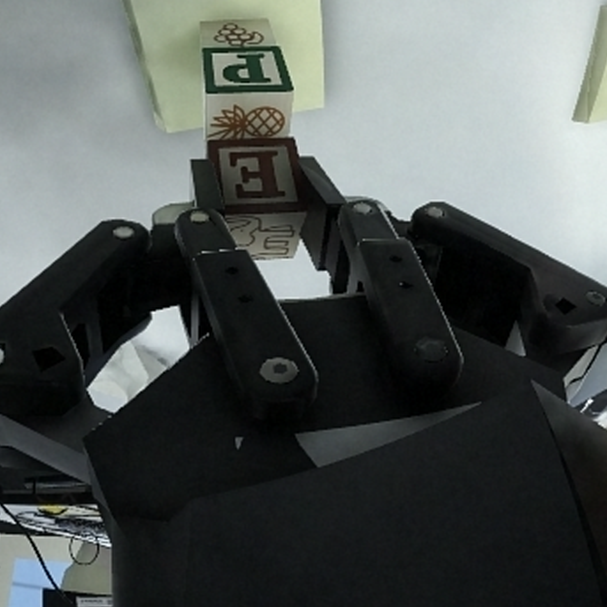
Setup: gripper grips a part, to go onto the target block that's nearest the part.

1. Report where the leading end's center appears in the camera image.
(247, 165)
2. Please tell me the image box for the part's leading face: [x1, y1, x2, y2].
[204, 136, 294, 192]
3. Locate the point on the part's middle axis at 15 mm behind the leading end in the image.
(252, 201)
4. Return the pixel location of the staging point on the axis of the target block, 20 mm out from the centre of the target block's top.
(254, 165)
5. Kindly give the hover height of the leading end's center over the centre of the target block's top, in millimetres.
5.3 mm
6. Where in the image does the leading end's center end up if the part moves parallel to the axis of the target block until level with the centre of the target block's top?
(246, 156)
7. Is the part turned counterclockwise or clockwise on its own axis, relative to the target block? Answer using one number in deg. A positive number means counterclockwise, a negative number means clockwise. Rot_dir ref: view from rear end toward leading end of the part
-1
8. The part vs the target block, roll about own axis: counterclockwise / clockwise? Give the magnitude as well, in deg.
clockwise, 1 deg
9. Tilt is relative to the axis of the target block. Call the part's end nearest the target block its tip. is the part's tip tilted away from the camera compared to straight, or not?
no
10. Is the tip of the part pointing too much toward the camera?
Yes
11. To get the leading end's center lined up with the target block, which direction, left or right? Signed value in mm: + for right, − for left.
+2.4
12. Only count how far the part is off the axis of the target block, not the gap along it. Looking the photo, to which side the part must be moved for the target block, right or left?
Right
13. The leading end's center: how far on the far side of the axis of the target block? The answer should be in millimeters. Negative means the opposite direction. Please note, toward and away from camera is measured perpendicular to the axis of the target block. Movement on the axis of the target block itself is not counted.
+13.0
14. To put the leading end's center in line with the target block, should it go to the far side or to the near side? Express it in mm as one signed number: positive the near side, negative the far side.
+13.0
